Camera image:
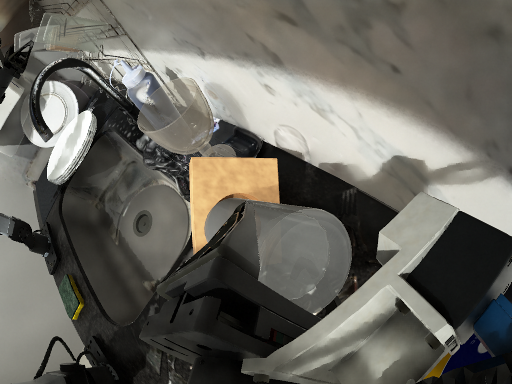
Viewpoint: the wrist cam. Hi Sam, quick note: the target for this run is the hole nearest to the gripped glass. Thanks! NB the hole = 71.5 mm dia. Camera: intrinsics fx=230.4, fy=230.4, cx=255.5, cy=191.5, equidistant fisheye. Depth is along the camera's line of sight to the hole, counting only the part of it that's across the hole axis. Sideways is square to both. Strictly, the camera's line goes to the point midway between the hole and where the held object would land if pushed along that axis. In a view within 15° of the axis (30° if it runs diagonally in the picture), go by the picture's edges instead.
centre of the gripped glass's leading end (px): (234, 228)
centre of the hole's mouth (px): (240, 225)
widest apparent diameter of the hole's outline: 64 px
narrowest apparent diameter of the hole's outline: 61 px
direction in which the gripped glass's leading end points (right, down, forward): [-0.37, 0.00, 0.93]

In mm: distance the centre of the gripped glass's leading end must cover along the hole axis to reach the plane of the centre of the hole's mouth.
Hard to tell at this size: about 1 to 27 mm. A closer look would settle it.
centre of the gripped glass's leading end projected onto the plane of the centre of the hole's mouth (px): (233, 227)

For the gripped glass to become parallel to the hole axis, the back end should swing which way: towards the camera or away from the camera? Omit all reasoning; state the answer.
towards

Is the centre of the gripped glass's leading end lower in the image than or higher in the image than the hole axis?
lower

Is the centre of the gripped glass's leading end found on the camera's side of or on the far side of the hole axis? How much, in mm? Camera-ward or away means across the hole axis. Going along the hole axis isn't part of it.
camera's side, 6.7 mm

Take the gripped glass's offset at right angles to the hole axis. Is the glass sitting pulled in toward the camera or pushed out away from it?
Pulled in toward the camera, 6.7 mm.

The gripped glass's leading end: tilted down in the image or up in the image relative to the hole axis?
up

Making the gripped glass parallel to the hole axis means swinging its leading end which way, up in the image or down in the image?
down
